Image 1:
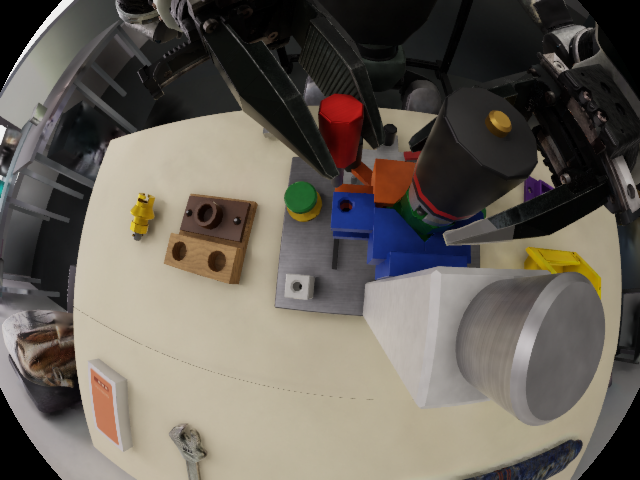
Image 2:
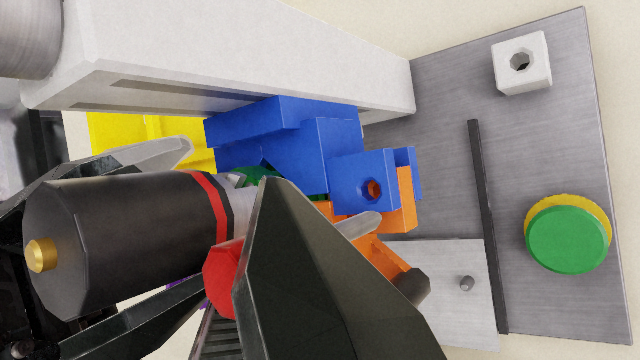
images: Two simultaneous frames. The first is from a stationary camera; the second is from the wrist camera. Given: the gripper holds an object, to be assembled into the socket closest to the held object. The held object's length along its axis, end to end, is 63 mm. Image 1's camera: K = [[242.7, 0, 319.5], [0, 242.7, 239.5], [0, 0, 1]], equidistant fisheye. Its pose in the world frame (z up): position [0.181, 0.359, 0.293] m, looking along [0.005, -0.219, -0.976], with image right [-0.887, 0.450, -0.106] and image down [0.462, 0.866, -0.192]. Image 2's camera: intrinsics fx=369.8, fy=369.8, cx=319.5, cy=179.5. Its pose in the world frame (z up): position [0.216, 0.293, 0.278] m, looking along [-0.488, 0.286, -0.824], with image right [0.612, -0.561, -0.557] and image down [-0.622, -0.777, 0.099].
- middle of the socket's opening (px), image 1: (346, 204)
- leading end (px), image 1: (336, 185)
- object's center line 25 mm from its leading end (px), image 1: (337, 163)
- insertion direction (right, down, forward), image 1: [0.11, 0.19, 0.98]
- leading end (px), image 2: (378, 216)
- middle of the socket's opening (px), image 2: (369, 190)
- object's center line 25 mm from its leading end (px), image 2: (334, 236)
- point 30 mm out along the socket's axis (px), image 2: (322, 203)
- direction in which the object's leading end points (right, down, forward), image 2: [0.61, -0.14, 0.78]
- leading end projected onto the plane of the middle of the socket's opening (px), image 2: (387, 212)
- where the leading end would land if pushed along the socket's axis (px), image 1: (336, 191)

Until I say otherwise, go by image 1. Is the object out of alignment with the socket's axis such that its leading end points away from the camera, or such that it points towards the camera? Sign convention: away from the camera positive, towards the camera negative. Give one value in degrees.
-1

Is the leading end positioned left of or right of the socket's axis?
left

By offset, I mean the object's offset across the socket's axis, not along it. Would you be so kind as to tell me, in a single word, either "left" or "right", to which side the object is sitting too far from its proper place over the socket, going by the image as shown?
left

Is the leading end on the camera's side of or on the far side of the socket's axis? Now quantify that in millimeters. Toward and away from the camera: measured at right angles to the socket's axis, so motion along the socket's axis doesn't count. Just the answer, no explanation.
9.0 mm to the far side

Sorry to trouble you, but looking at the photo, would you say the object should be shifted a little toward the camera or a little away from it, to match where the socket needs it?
toward
